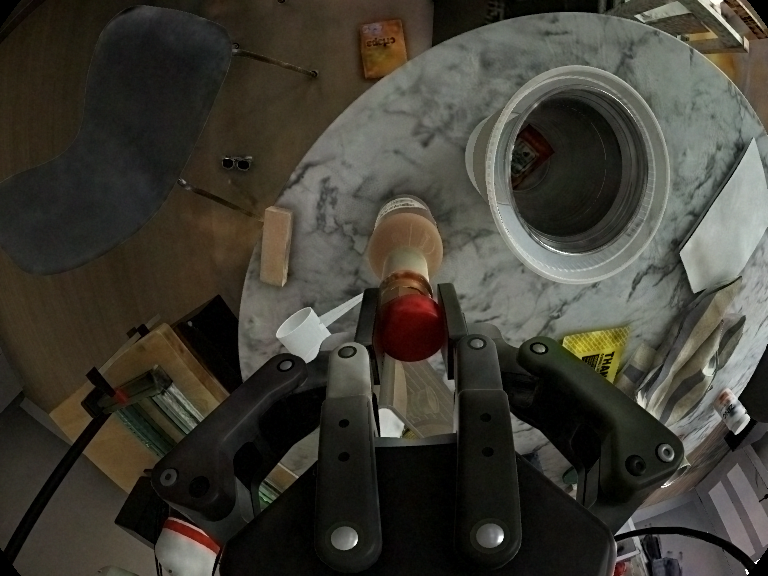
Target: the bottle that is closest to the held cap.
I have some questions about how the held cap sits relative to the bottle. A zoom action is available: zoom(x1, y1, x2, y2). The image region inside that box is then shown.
zoom(320, 270, 460, 410)
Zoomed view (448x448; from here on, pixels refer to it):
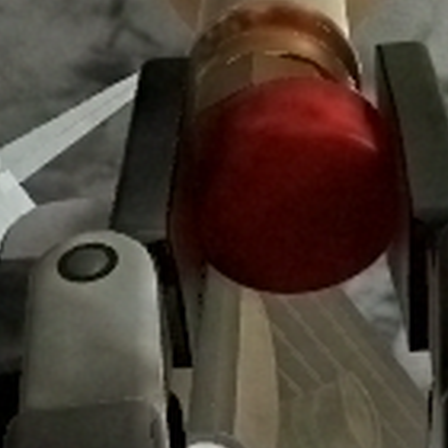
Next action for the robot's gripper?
Move the held cap 4 mm left. Then push it straight on.
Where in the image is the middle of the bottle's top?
(262, 157)
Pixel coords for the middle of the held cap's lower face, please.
(290, 161)
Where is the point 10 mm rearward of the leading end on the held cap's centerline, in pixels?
(290, 205)
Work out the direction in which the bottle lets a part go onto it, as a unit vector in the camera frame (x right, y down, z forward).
[0.07, -0.44, 0.90]
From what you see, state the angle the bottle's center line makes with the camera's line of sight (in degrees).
32 degrees
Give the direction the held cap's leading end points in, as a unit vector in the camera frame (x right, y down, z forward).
[0.08, -0.44, 0.90]
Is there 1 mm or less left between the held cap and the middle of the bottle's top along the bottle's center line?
yes
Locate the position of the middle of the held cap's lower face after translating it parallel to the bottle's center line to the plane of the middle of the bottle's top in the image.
(290, 158)
